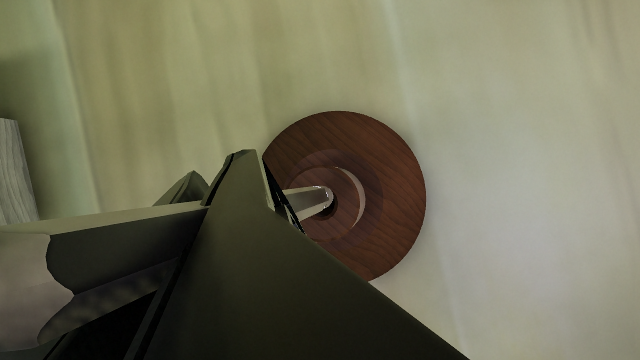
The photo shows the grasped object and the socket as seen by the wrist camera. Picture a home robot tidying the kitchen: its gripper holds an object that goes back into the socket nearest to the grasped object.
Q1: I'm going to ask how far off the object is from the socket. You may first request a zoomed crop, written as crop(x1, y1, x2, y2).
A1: crop(270, 150, 370, 250)
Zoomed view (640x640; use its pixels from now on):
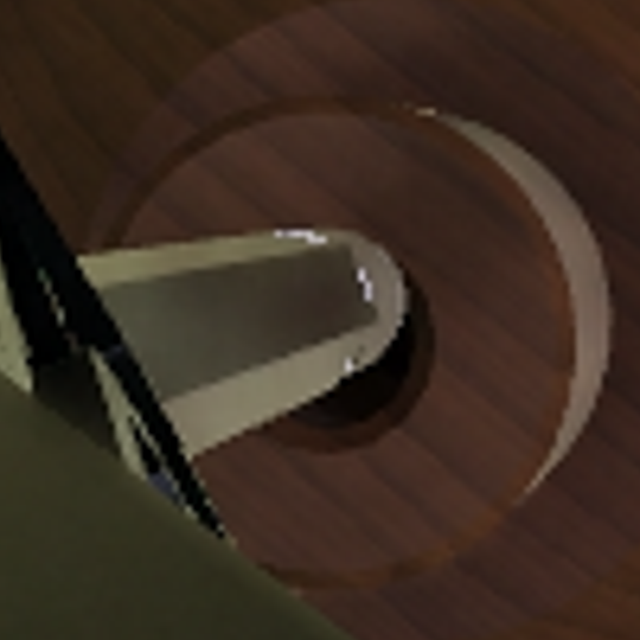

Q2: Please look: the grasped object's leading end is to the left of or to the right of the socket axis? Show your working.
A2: Leading end at (343, 298), socket at (325, 342)
Gap along the axis ≈ 1.0 mm
Pushed straight in, it lands at (345, 297)
Its miss has a component of 19.6 px to the right
Scale that way ≈ 19.07 px/mm
Offset = 19.6 / 19.07 = 1.0 mm
Final answer: right

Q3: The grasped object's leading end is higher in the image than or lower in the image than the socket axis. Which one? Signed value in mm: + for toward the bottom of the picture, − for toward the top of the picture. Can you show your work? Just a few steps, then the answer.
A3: Leading end at (343, 298), socket at (325, 342)
Gap along the axis ≈ 1.0 mm
Pushed straight in, it lands at (345, 297)
Its miss has a component of 45.2 px toward the top of the picture
Scale that way ≈ 19.2 px/mm
Offset = 45.2 / 19.2 = 2.4 mm
Final answer: -2.4

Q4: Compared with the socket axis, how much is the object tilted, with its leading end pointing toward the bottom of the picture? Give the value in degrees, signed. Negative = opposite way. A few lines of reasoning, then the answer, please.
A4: Leading end at (343, 298)
50 mm back along its center line: (204, 337)
If it were straight, that would be at (199, 328)
The difference has a component of 8.8 px toward the bottom of the picture
At about 25.19 px/mm, that's 8.8 / 25.19 = 0.3 mm
Its back end leans asin(0.3 / 50) = 0° that way
Final answer: 0

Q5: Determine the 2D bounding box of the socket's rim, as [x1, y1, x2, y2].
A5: [229, 244, 422, 439]

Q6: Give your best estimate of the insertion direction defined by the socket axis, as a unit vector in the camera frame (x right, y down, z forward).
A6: [0.12, 0.00, 0.99]

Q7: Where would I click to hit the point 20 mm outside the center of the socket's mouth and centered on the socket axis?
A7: (275, 357)

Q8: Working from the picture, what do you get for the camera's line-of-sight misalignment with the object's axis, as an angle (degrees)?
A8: 7

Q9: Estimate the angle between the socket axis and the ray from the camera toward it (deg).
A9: 7

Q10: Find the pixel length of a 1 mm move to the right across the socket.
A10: 19.1

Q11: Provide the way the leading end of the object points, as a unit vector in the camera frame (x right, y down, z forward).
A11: [0.12, -0.01, 0.99]

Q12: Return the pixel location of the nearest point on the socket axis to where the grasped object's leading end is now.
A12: (323, 343)
